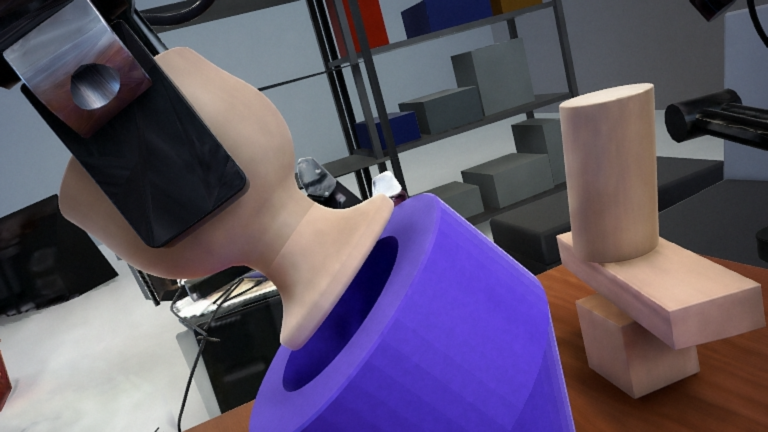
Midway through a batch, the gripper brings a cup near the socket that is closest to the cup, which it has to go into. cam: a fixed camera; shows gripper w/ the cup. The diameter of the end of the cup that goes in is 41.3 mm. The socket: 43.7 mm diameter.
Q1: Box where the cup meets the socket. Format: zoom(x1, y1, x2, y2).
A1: zoom(190, 72, 550, 432)
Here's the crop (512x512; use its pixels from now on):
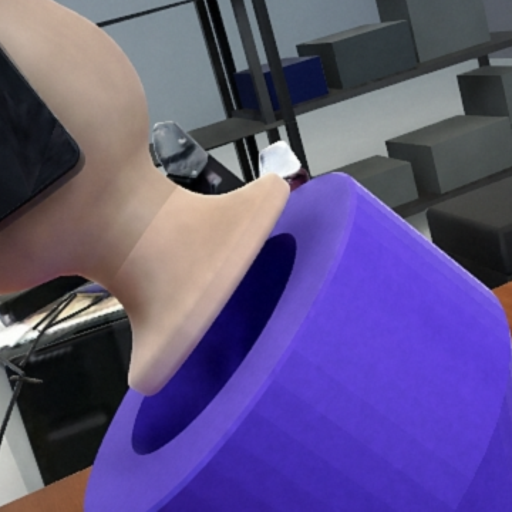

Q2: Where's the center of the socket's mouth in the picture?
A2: (212, 338)

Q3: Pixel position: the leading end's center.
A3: (222, 290)

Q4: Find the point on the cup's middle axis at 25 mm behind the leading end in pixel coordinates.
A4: (93, 203)

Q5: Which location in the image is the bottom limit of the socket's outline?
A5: (132, 448)

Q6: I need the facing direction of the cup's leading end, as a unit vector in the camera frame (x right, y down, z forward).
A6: [0.82, 0.56, 0.07]

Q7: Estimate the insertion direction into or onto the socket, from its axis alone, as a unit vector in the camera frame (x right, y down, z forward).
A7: [0.77, 0.60, 0.22]

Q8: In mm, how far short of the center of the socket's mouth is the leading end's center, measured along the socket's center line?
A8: 4.3 mm

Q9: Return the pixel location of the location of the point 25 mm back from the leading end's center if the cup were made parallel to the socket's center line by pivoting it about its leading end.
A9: (97, 197)

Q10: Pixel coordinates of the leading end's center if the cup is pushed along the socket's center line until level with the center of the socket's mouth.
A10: (242, 305)

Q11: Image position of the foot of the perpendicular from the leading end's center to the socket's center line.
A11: (191, 323)

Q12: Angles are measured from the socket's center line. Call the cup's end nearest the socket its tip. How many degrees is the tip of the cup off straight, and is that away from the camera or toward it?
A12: 9°, toward the camera

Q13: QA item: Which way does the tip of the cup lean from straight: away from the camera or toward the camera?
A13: The tip leans 9° toward the camera.

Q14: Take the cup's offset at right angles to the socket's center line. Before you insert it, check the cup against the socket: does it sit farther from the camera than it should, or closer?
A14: Closer

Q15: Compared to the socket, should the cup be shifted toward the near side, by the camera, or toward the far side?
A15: Toward the far side, 3.6 mm.

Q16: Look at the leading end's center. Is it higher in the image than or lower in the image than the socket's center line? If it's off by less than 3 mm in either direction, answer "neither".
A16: Higher

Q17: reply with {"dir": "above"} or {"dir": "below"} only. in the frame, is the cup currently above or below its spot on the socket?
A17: {"dir": "above"}
